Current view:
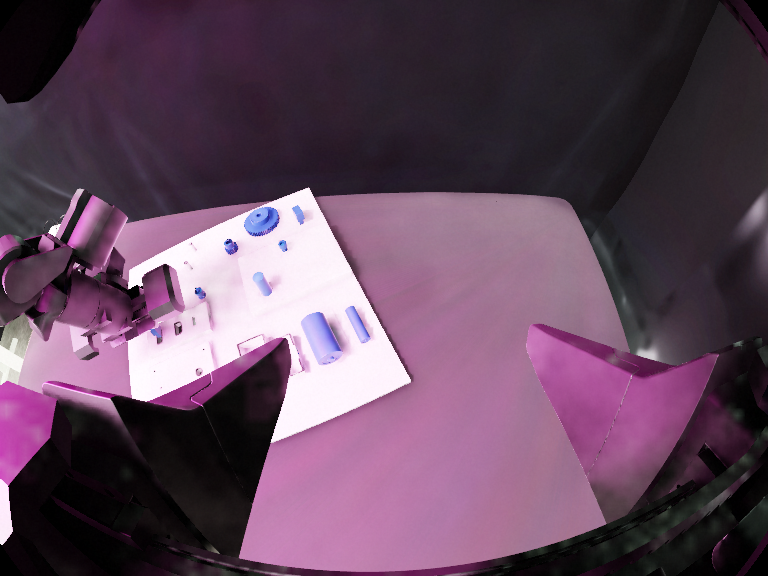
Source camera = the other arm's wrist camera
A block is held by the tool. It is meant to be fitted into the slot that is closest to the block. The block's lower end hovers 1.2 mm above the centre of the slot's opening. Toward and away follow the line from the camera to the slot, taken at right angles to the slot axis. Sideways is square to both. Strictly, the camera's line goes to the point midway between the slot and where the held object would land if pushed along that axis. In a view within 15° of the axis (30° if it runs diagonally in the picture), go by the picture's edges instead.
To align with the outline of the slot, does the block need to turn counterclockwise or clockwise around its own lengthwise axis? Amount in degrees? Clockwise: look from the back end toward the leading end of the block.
Can't tell exactly from this view: somewhere between 24° clockwise and 4° counterclockwise. A closer look or another angle would help.
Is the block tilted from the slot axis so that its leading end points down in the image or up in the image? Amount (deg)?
Unclear from this view: probably between 13° up and 14° down. A closer look or another angle would help.
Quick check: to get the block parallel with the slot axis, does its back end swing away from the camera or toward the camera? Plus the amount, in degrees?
Hard to tell from this view: somewhere between 8° toward and 20° away. A closer look or another angle would help.
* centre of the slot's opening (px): x=159, y=337
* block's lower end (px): x=159, y=332
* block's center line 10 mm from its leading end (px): x=156, y=329
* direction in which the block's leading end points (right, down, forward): [0.04, 0.54, 0.84]
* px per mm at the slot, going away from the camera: 0.5
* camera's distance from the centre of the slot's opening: 51.5 cm
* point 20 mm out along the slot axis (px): x=151, y=331
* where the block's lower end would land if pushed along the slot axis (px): x=160, y=332
